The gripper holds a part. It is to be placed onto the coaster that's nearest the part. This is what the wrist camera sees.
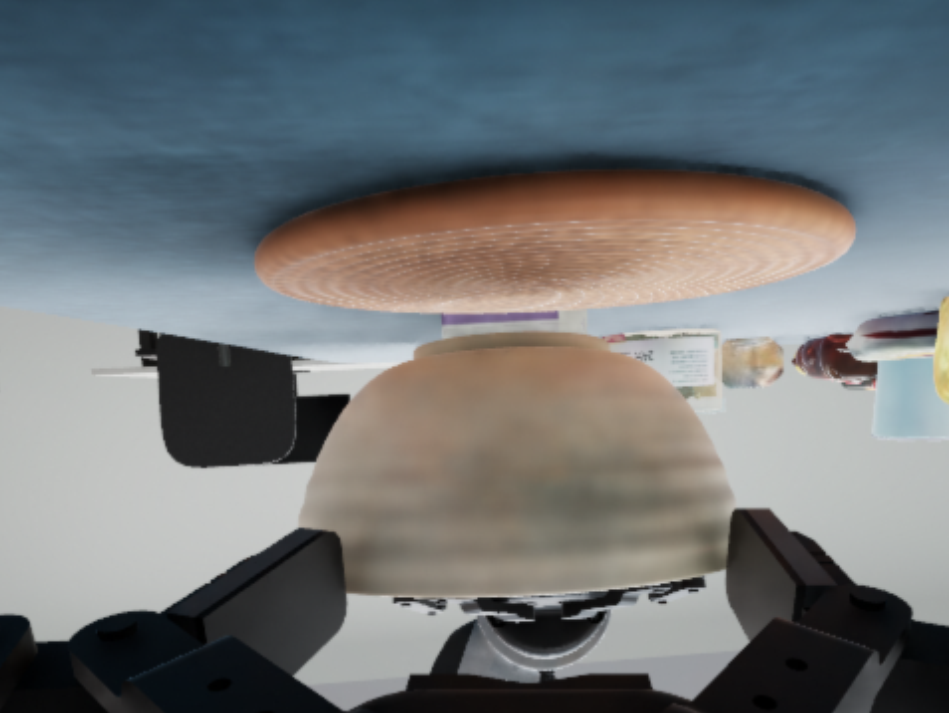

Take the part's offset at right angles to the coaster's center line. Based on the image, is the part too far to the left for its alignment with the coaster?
Yes
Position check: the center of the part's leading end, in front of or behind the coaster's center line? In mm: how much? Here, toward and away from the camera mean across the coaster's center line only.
Hard to tell from this view: probably between 17.0 mm in front and 1.0 mm in front. I'd look again from closer, or from another side.
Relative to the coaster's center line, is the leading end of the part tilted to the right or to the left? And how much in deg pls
0°
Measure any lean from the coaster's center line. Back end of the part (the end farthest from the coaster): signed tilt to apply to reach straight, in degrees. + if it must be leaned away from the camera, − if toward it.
7°
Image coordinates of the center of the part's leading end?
(511, 349)
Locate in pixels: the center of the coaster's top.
(550, 283)
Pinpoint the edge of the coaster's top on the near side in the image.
(561, 218)
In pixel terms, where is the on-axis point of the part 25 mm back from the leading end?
(516, 440)
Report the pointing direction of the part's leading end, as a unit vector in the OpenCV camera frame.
[-0.05, -1.00, 0.00]
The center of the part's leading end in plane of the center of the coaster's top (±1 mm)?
No
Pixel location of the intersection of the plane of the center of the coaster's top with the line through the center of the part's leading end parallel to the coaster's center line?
(508, 281)
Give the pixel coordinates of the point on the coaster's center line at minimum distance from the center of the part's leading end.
(553, 348)
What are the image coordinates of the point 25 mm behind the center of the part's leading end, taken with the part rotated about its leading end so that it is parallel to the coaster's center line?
(516, 440)
